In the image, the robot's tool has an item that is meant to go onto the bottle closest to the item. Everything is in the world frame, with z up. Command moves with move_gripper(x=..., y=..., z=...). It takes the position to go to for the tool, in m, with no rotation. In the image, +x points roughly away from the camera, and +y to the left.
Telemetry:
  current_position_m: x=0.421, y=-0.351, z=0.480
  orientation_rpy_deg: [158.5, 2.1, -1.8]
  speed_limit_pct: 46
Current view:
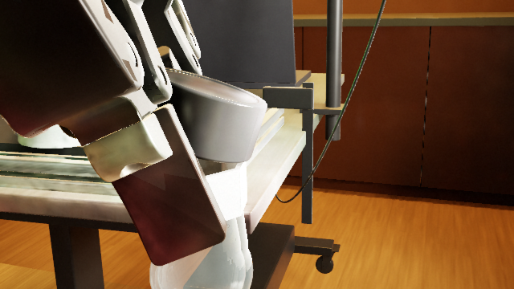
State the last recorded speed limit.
46%

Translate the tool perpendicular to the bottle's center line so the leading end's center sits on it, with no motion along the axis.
move_gripper(x=0.418, y=-0.352, z=0.480)
